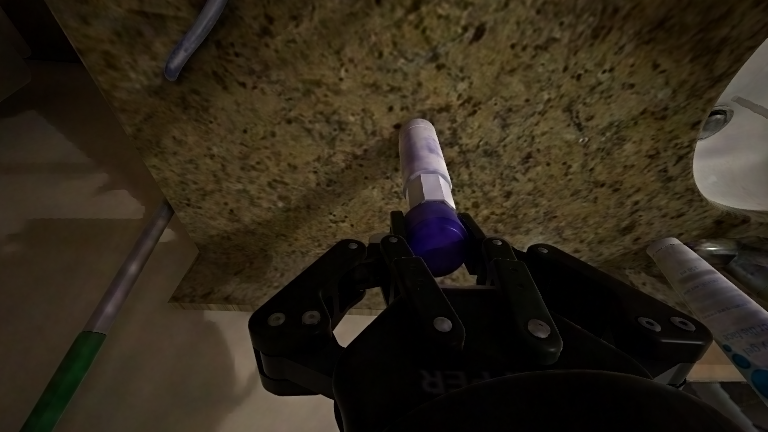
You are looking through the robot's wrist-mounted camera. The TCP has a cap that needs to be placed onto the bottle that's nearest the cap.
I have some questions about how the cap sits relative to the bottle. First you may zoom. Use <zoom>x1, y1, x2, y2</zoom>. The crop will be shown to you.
<zoom>340, 160, 480, 300</zoom>
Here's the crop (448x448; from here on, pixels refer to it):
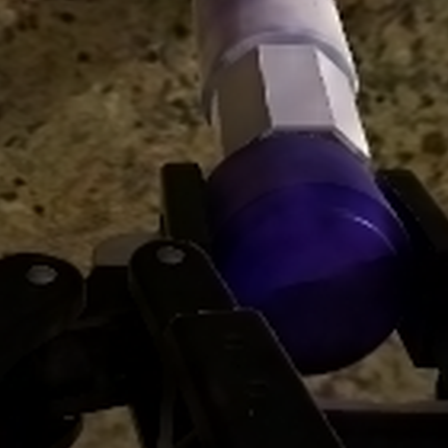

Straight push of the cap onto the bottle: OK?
No. Tilt the cap's rear end 6° left and 21° to the far side, pivoting on its leading end. Move the cap 3 mm right. Then slide it straight on.
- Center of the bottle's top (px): (294, 181)
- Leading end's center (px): (283, 218)
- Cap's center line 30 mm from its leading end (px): (315, 295)
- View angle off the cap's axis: 27°
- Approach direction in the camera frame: [-0.01, -0.69, 0.72]
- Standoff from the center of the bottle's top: 9 mm
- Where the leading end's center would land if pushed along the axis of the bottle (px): (278, 185)
